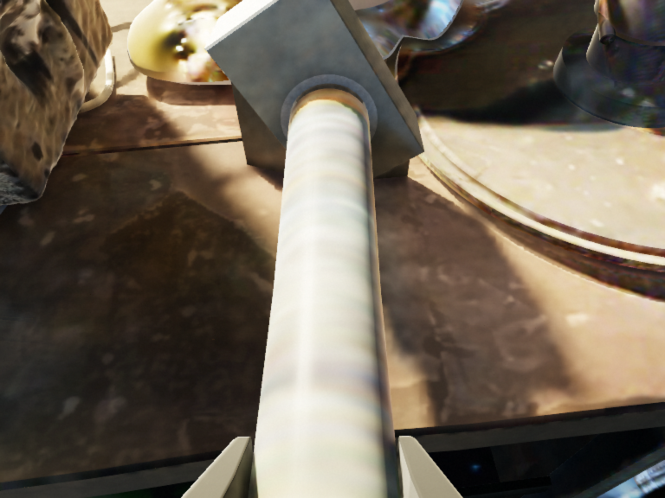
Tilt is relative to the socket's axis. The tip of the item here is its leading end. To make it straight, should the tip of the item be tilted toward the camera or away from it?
The tip should be tilted 4° away from the camera.

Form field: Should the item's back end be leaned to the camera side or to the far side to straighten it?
The back end should be leaned 4° to the camera side.

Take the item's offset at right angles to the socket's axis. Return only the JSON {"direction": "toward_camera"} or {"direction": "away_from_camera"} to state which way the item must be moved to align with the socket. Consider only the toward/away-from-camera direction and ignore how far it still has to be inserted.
{"direction": "away_from_camera"}

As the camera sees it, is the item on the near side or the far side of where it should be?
the near side
